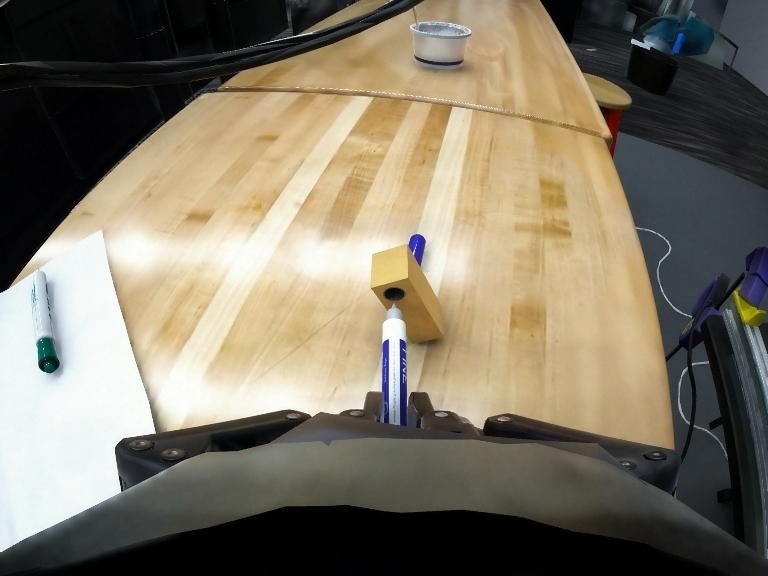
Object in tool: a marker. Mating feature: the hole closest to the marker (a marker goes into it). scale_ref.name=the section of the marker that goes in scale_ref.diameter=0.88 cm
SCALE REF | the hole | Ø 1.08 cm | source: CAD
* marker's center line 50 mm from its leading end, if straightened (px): (393, 390)
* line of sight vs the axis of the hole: 52°
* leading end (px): (394, 303)
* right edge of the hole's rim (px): (404, 294)
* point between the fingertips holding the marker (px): (395, 417)
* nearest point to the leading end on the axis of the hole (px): (394, 299)
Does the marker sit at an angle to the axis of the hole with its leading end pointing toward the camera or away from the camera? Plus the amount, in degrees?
away, 5°
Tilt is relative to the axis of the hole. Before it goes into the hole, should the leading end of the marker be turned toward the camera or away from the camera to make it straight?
toward
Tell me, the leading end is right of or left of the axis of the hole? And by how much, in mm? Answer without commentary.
0 mm
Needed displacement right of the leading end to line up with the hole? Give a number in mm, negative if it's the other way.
0
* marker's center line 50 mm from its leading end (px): (394, 385)
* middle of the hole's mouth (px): (394, 294)
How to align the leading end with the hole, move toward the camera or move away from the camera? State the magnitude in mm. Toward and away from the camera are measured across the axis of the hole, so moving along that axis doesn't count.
toward, 3 mm
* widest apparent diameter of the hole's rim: 20 px
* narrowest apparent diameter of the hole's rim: 12 px
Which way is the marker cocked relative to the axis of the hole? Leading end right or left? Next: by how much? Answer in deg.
0°
